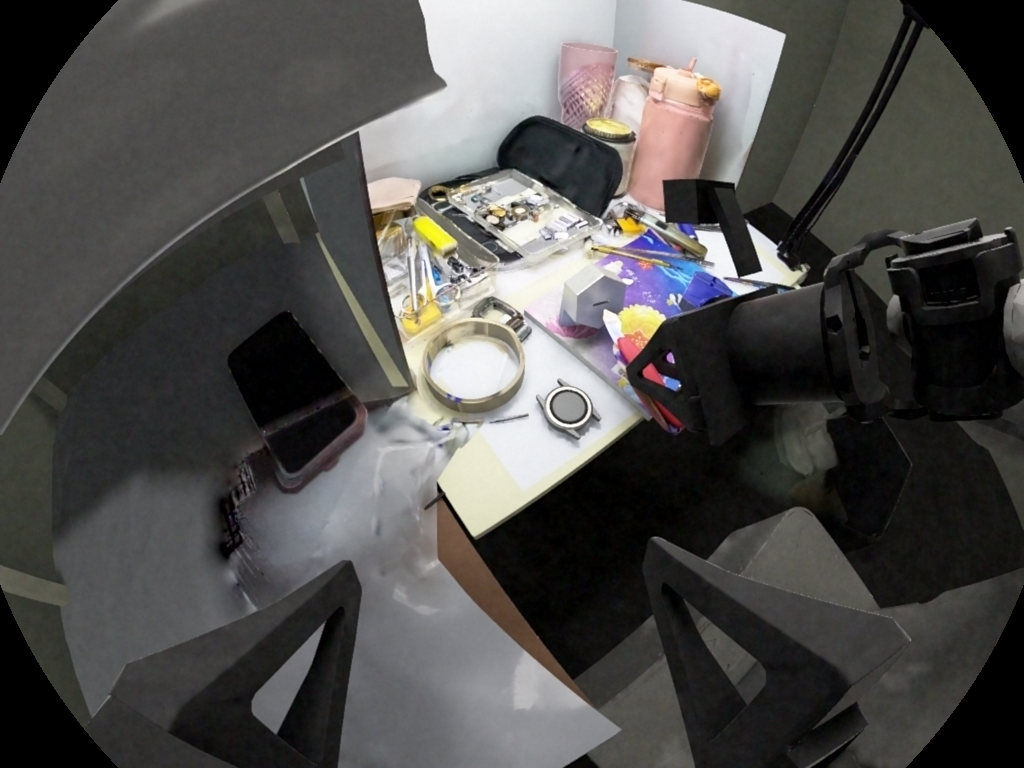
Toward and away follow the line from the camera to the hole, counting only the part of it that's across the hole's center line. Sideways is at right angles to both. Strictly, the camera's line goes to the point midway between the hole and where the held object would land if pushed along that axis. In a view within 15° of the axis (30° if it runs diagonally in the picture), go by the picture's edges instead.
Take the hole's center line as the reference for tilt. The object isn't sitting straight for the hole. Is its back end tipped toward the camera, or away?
Away
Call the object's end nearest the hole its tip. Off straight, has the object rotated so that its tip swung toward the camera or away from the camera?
Toward the camera
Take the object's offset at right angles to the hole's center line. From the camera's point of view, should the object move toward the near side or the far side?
Toward the near side.
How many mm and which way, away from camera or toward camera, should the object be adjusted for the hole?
5 mm toward the camera.
